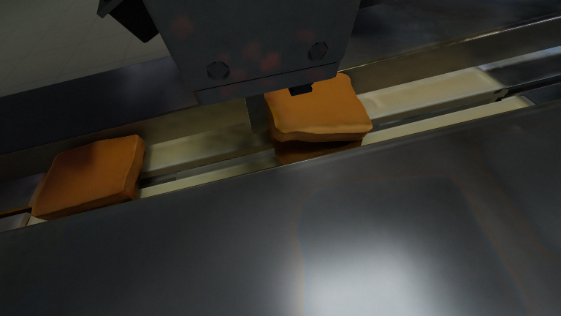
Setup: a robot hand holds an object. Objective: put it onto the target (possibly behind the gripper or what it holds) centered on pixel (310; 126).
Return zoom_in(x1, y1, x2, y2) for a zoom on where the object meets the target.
zoom_in(220, 40, 420, 240)
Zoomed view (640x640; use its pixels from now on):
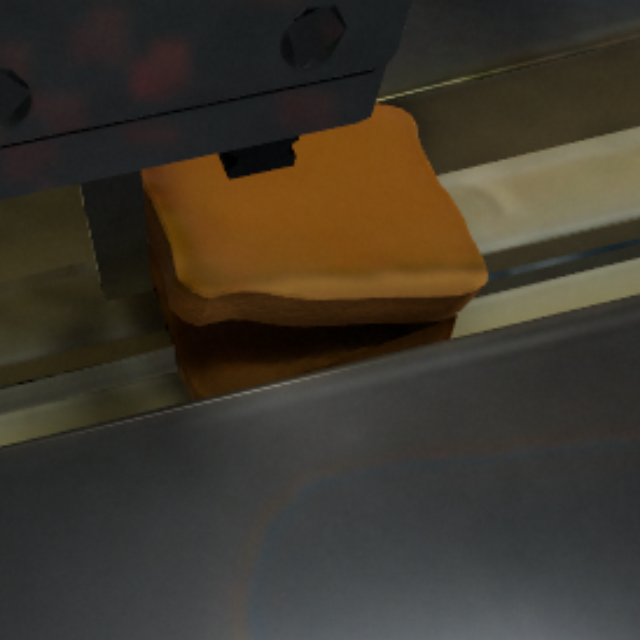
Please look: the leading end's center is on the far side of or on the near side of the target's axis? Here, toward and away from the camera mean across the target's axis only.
Far side
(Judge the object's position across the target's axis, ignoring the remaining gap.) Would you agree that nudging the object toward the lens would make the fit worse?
No
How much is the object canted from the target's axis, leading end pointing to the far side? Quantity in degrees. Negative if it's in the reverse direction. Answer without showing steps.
0
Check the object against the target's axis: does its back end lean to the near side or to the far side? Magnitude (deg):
0 deg
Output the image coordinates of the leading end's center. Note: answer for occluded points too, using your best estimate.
(289, 221)
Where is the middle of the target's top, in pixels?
(290, 277)
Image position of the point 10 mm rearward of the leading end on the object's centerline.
(301, 195)
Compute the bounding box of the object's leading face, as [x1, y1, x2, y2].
[118, 129, 459, 330]
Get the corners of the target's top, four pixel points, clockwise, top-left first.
(137, 242), (369, 171), (472, 319), (194, 408)
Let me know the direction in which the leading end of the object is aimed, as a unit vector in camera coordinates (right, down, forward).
[-0.20, 0.52, 0.83]
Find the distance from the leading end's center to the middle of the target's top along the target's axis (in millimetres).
20
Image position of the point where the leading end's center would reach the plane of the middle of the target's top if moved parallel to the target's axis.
(290, 269)
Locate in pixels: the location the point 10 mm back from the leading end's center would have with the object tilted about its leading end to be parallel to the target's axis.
(289, 194)
